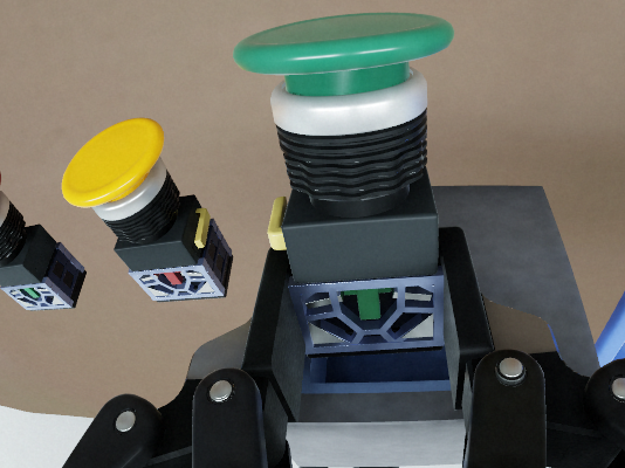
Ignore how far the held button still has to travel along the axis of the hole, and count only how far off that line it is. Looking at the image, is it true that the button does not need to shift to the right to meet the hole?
No
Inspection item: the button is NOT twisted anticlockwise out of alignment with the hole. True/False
False
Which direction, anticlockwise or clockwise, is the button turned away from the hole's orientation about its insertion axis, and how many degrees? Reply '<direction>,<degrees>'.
anticlockwise,2
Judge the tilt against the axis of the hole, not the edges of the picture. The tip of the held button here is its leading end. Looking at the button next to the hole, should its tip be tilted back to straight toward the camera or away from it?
Its tip should be tilted back away from the camera.
